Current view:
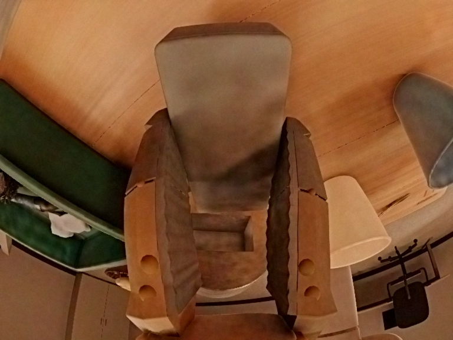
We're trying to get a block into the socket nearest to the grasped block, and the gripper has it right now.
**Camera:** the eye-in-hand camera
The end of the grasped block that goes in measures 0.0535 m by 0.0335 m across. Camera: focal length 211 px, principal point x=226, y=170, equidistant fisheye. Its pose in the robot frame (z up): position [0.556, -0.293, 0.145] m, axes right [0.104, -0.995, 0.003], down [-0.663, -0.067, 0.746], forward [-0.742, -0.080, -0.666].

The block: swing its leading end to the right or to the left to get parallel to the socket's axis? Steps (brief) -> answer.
Leading end at x=231, y=194
50 mm back along its center line: x=229, y=149
If it were straight, that would be at x=241, y=148
The difference has a component of 11.8 px to the left
At about 1.6 px/mm, that's 11.8 / 1.6 = 7.4 mm
Its rear end leans asin(7.4 / 50) = 9° that way, so its leading end points to the right
Final answer: left

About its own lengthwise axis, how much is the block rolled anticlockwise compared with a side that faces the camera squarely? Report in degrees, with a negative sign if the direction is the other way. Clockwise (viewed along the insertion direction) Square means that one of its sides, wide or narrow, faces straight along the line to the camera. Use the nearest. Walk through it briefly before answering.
Across its leading end, its midline runs from x=200, y=196 to x=263, y=193
Square to the camera, that would run from x=200, y=196 to x=263, y=193
So it's rolled about 0°
Final answer: 0

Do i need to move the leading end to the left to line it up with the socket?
yes

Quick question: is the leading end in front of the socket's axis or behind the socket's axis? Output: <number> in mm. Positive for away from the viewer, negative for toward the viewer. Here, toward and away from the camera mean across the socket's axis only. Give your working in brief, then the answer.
Leading end at x=231, y=194, socket at x=221, y=232
Gap along the axis ≈ 28.5 mm
Pushed straight in, it lands at x=227, y=212
Its miss has a component of 20.5 px away from the viewer
Scale that way ≈ 0.99 px/mm
Offset = 20.5 / 0.99 = 20.7 mm
Final answer: 20.7

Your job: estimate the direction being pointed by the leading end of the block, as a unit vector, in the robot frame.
[-0.99, -0.15, -0.01]

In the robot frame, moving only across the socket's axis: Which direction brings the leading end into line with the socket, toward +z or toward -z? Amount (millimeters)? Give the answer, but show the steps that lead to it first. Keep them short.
Move to the right ≈ -2.0 mm, along [0.00, -0.98, 0.18]
Move away from the viewer ≈ -20.7 mm, along [0.00, -0.18, -0.98]
z: -2.0 × 0.18 + -20.7 × -0.98 = 19.9 mm
Final answer: +z, 19.9 mm

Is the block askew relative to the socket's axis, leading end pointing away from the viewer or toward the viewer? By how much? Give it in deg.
away, 2°

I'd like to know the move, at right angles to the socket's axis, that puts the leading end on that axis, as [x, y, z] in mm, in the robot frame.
[0.0, 5.8, 20.0]

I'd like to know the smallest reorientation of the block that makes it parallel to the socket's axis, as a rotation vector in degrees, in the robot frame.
[0, 1, -9]

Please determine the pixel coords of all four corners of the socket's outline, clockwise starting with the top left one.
x=191, y=212, x=251, y=215, x=254, y=251, x=187, y=249

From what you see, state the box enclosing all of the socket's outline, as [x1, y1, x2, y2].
[187, 212, 254, 251]

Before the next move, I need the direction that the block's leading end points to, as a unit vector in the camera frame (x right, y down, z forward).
[0.05, 0.66, 0.75]

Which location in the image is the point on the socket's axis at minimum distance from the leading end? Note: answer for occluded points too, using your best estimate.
x=224, y=216
